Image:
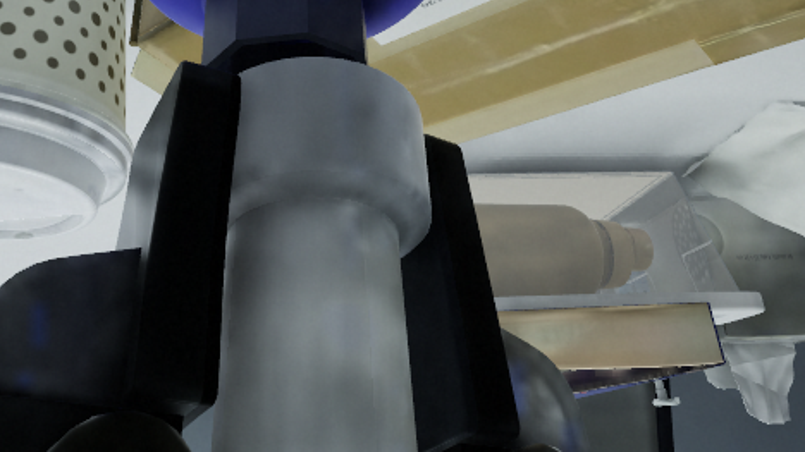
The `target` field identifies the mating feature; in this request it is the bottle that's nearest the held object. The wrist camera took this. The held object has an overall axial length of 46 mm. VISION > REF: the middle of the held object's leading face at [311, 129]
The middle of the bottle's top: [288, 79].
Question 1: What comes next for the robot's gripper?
Tilt the held object's back end 11.5° to the far side, pivoting on its leading end. Move the held object 3.0 mm left. Then slide it straight on.

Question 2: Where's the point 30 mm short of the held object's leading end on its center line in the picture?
[315, 366]

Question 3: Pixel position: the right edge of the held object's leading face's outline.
[421, 128]

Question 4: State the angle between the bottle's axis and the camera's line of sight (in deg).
60.5°

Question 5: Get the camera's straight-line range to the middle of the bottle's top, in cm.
9.0 cm

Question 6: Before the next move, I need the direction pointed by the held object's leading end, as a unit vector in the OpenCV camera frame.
[-0.03, -0.76, 0.65]

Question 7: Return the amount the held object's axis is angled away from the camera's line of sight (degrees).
53.4°

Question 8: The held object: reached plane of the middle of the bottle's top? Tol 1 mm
No

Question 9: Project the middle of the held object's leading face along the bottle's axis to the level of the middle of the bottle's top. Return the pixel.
[310, 78]

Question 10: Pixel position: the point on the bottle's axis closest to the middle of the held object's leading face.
[288, 129]
